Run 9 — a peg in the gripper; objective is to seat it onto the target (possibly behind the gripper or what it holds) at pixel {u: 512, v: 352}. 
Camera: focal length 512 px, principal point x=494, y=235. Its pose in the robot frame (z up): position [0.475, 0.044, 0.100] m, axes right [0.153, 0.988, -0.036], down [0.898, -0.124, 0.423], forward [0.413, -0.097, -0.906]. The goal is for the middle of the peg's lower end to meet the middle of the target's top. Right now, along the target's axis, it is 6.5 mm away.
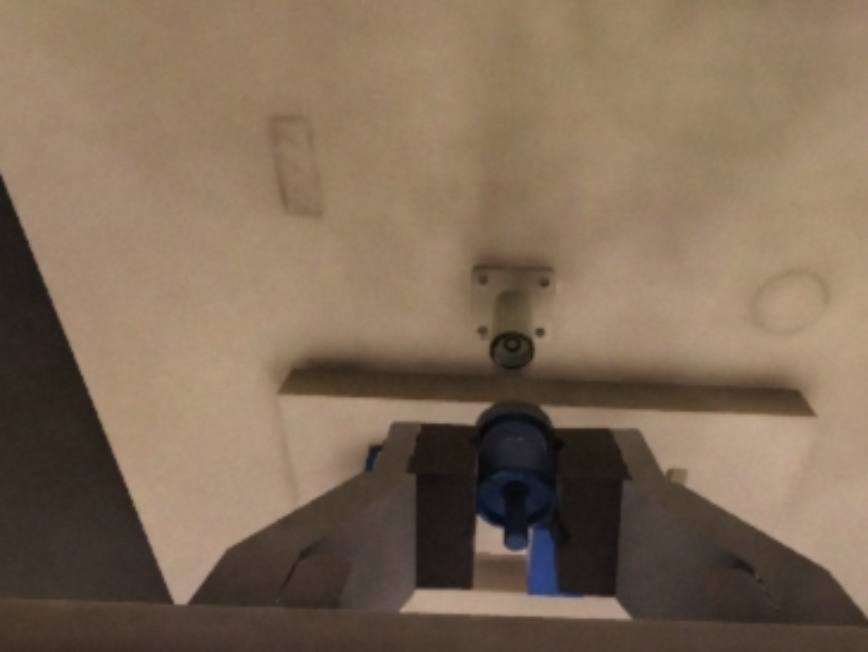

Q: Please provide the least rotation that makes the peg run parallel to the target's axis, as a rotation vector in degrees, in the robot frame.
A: [2, 4, 0]

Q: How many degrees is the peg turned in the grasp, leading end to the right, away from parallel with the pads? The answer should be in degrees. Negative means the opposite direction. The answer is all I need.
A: 0

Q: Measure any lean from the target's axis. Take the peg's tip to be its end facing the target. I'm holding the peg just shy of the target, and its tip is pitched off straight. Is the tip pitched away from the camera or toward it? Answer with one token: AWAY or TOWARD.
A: AWAY

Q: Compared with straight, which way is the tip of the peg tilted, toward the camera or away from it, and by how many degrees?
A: Away from the camera, 4°
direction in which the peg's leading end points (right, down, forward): [0.02, -0.36, 0.93]
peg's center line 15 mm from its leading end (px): x=515, y=500
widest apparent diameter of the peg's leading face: 80 px
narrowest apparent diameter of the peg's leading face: 63 px

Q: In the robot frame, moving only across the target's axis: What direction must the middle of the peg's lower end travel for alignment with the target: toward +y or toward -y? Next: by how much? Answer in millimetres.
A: +y, 1.4 mm
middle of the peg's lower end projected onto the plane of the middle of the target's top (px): x=513, y=405
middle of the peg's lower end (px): x=513, y=431

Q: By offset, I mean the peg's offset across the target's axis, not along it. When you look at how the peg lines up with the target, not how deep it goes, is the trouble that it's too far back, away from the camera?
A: Yes

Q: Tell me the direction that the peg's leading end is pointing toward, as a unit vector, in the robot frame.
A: [0.07, -0.03, -1.00]
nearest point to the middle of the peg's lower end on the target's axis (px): x=511, y=376
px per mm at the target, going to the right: 5.5

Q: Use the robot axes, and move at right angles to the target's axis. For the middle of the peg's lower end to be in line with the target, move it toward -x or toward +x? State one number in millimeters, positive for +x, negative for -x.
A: -12.5
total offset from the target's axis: 12.6 mm
